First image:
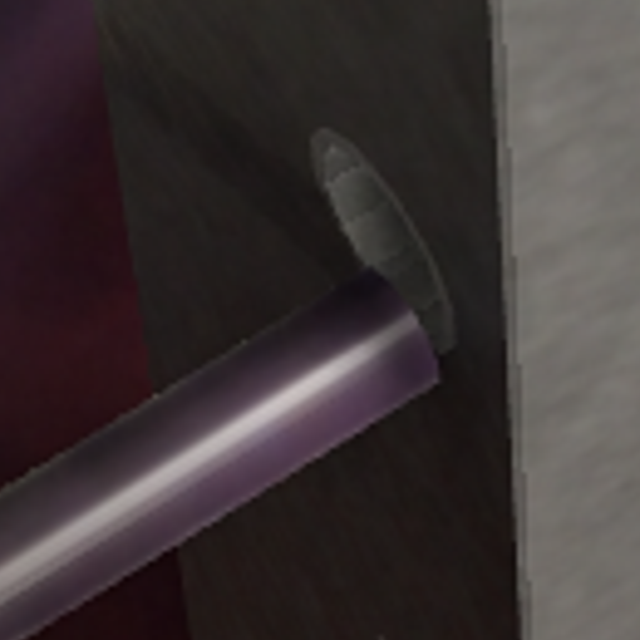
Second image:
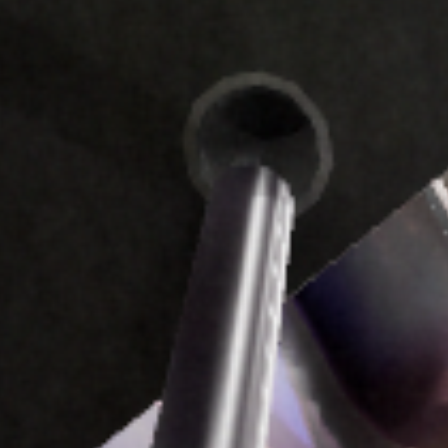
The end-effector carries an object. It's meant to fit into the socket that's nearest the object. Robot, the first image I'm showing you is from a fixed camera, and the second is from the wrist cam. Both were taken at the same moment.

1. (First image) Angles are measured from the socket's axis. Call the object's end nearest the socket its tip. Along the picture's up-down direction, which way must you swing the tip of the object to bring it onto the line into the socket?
Downward
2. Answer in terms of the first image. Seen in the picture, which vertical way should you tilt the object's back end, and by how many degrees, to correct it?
Up, 2.8°
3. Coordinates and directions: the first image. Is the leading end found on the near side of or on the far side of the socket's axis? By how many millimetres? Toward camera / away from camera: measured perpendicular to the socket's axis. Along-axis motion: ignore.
Far side, 1.4 mm
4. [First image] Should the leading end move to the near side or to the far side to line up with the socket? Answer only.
Near side
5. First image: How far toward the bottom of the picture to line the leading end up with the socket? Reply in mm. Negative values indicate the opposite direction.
-4.7
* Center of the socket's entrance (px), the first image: (382, 240)
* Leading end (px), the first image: (401, 324)
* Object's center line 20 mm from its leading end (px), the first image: (116, 512)
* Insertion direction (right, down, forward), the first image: [0.85, -0.48, 0.24]
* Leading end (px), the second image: (250, 204)
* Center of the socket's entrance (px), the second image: (257, 149)
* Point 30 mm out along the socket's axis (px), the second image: (240, 257)
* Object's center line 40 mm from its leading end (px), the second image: (226, 396)
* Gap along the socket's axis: 1.1 mm
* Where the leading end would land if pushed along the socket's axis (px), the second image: (251, 200)
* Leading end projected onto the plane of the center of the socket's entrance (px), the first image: (417, 314)
